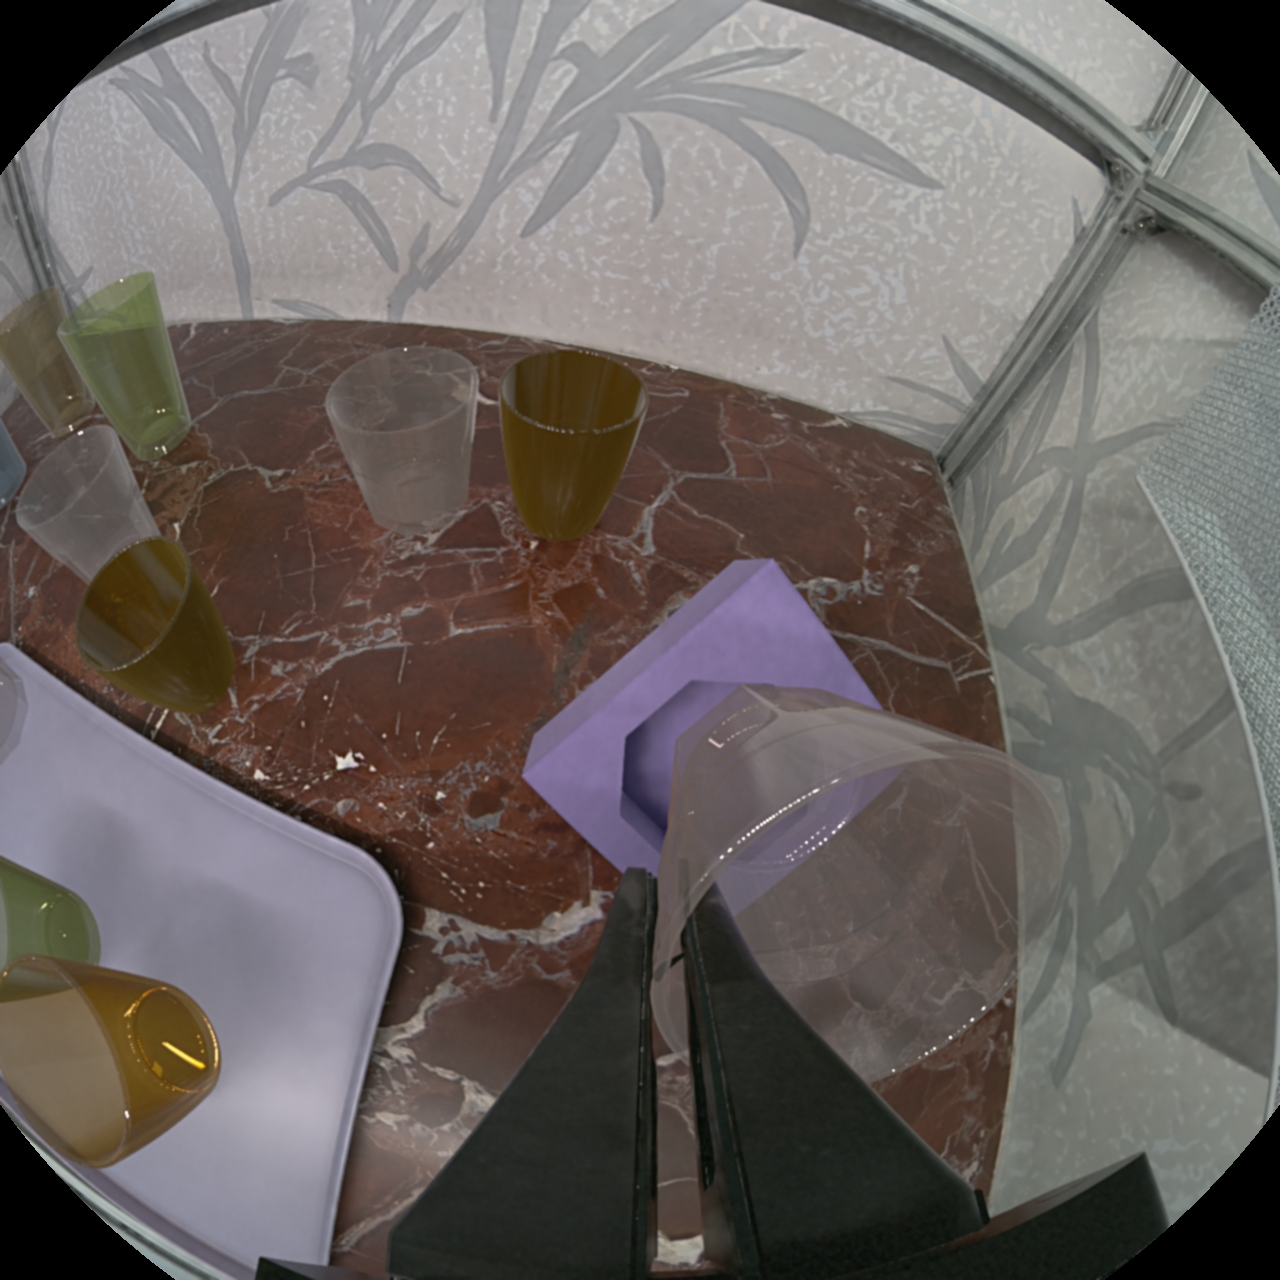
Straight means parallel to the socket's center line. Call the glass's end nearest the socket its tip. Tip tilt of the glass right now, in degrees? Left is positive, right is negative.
-3°
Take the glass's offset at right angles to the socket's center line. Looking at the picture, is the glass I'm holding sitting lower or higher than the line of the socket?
higher
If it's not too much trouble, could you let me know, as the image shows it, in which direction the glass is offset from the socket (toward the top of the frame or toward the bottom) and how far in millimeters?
Toward the top of the frame, 7 mm
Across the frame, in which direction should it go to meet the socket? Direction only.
left
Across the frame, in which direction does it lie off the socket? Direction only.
right
